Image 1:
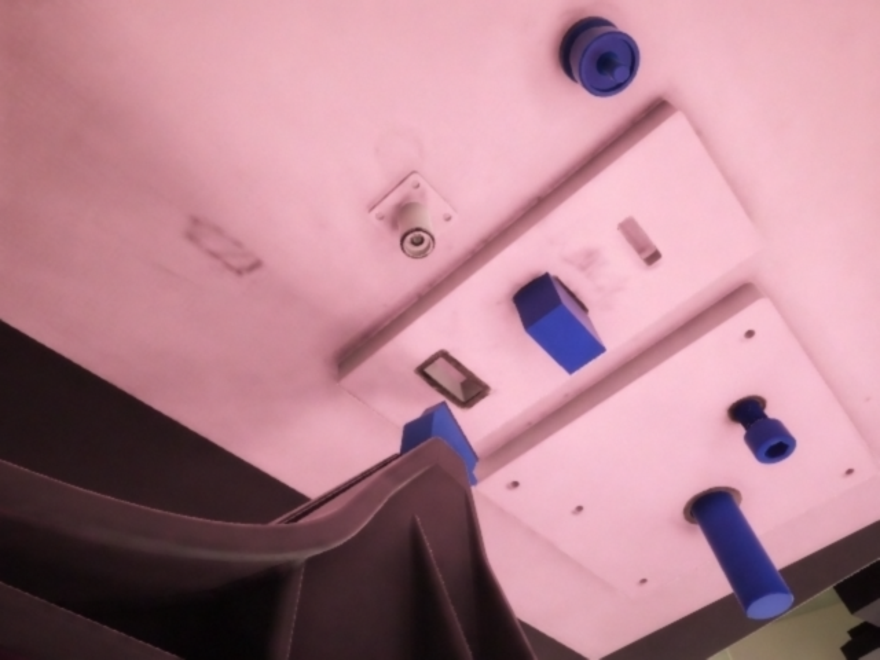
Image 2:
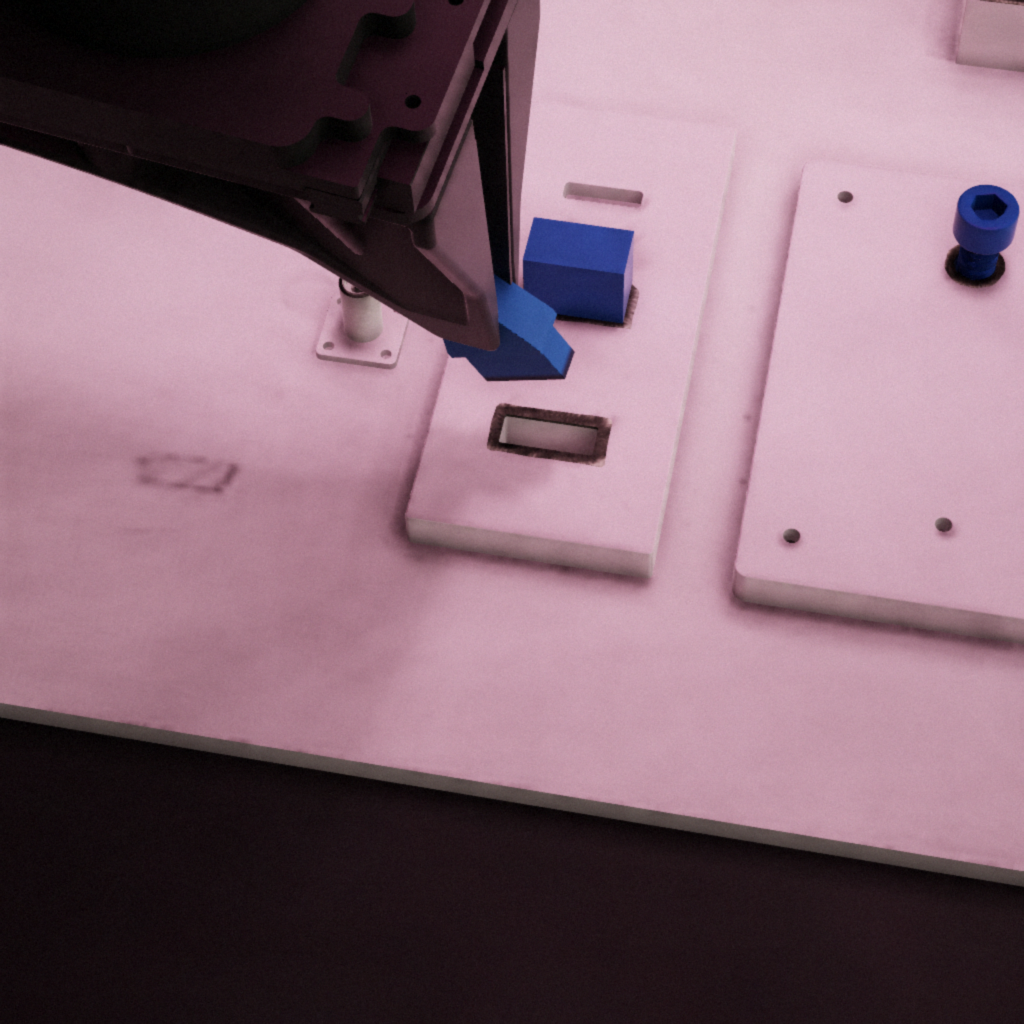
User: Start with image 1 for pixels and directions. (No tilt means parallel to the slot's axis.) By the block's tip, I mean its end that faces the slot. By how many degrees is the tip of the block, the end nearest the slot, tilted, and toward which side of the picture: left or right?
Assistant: 18° to the right
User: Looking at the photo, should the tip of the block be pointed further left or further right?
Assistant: It should be pointed further left.
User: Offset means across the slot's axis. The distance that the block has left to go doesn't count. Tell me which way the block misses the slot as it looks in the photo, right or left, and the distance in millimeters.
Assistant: Left, 2.9 millimeters
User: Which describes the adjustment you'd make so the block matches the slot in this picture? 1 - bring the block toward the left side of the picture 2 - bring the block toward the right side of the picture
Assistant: 2
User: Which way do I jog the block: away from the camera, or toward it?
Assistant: away
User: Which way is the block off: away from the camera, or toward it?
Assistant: toward
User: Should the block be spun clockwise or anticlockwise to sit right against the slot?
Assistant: anticlockwise
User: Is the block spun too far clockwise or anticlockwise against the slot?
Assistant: clockwise
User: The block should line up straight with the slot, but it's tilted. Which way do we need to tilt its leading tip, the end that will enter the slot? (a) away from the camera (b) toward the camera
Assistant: b
